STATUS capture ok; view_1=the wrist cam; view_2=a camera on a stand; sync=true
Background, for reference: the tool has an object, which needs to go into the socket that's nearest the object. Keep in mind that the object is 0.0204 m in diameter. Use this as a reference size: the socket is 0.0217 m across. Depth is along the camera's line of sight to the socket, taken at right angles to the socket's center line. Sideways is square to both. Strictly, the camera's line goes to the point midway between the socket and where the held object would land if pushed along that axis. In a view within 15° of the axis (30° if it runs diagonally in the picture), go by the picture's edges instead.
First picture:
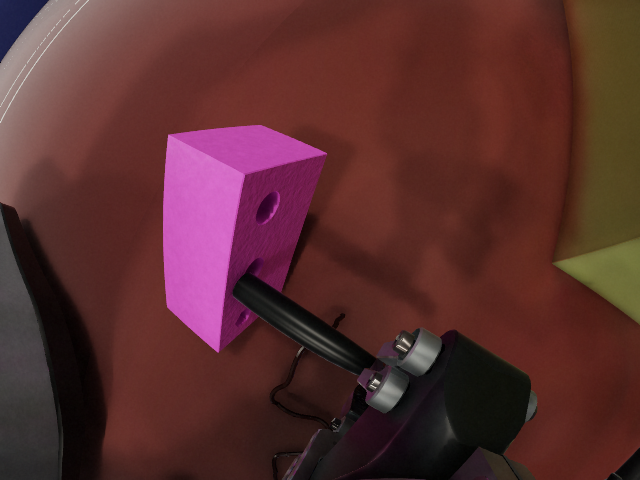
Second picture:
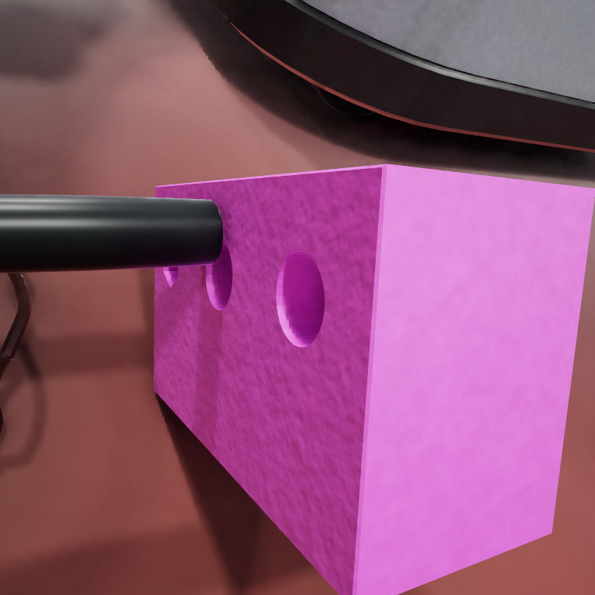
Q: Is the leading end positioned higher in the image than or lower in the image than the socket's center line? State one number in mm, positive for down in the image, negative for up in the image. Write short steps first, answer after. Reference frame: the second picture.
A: Leading end at (212, 232), socket at (218, 274)
Gap along the axis ≈ 0.7 mm
Pushed straight in, it lands at (215, 232)
Its miss has a component of 42.0 px up in the image
Scale that way ≈ 3.31 px/mm
Offset = 42.0 / 3.31 = 12.7 mm
Answer: -12.7
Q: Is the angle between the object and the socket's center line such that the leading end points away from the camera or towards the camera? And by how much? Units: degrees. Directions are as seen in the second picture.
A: towards, 3 degrees
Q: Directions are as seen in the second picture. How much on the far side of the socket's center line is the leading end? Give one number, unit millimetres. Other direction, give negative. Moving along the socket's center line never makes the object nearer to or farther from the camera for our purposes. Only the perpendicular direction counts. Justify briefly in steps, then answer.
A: The second picture: leading end at (212, 232), socket at (218, 274)
The first picture: leading end at (241, 284), socket at (253, 271)
Let g be the gap along the axis, d the offset away from the second picture's camera, and s the offset downward in the second picture
s ≈ -12.7 mm
In the second picture it looks 1.4 mm out along the axis: 0.93 g + 0.37 d + 0.02 s = 1.4
In the first picture it looks 11.4 mm across the axis (down is positive): 0.64 d - 0.77 s = 11.4
Solving: g = 0.8 mm, d = 2.5 mm
Answer: 2.5
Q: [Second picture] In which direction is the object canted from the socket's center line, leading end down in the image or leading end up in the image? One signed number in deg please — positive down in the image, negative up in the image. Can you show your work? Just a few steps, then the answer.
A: Leading end at (212, 232)
50 mm back along its center line: (29, 233)
If it were straight, that would be at (29, 226)
The difference has a component of 6.8 px down in the image
At about 3.88 px/mm, that's 6.8 / 3.88 = 1.8 mm
Its rear end leans asin(1.8 / 50) = 2° that way, so its leading end points up in the image
Answer: -2
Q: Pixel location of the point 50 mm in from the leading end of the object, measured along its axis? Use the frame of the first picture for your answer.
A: (306, 328)
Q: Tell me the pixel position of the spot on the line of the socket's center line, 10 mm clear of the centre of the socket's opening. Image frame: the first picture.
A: (265, 279)
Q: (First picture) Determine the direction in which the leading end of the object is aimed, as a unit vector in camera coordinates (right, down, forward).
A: [-0.84, -0.50, 0.20]
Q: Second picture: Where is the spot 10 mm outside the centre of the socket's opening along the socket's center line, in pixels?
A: (186, 274)
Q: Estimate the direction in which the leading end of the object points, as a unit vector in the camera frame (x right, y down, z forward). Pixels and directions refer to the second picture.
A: [0.89, -0.06, 0.46]
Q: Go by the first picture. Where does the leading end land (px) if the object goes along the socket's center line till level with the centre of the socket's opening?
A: (240, 283)
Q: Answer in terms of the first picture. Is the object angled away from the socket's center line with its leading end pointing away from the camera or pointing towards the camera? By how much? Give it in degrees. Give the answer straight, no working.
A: towards, 3 degrees
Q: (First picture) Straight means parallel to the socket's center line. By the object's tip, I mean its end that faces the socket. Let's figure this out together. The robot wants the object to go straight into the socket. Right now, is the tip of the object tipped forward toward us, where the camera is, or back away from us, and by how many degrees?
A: Forward toward us, 3 degrees.
